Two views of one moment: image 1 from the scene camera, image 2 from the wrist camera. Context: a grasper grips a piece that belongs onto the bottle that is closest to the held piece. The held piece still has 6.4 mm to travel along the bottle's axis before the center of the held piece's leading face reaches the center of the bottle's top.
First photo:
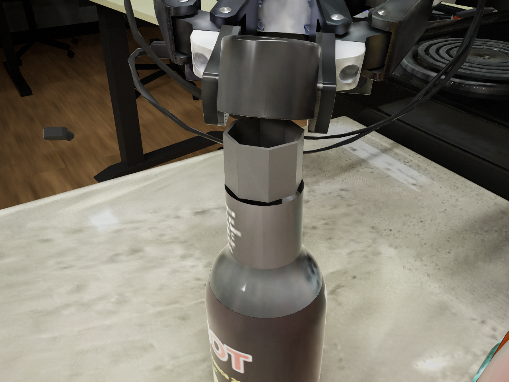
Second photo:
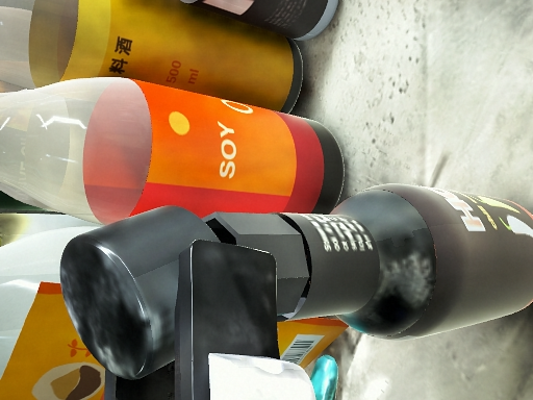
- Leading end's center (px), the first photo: (265, 114)
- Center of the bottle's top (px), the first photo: (263, 131)
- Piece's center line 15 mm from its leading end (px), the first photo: (269, 69)
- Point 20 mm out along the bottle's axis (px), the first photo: (264, 75)
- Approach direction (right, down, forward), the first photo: [0.00, 0.85, 0.53]
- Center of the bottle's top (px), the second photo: (210, 269)
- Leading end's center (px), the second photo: (187, 270)
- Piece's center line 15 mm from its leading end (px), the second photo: (136, 294)
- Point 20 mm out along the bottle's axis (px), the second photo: (137, 272)
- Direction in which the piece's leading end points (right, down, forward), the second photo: [0.66, -0.26, 0.71]
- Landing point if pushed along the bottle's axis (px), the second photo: (209, 269)
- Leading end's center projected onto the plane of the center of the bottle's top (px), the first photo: (264, 131)

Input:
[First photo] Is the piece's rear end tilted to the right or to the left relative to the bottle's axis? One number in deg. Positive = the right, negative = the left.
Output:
+4.9

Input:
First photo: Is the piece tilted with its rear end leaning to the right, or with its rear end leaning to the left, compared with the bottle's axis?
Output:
Right

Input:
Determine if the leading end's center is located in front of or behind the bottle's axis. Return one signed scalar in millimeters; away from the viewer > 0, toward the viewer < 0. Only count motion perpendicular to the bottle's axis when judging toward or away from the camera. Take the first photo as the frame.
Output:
0.0

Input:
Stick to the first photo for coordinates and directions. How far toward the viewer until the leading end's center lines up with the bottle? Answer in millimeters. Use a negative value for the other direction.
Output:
0.0

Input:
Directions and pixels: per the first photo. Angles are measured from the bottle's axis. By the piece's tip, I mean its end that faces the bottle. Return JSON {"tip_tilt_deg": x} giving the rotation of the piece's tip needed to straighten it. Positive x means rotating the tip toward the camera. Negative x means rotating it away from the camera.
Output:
{"tip_tilt_deg": -18.0}
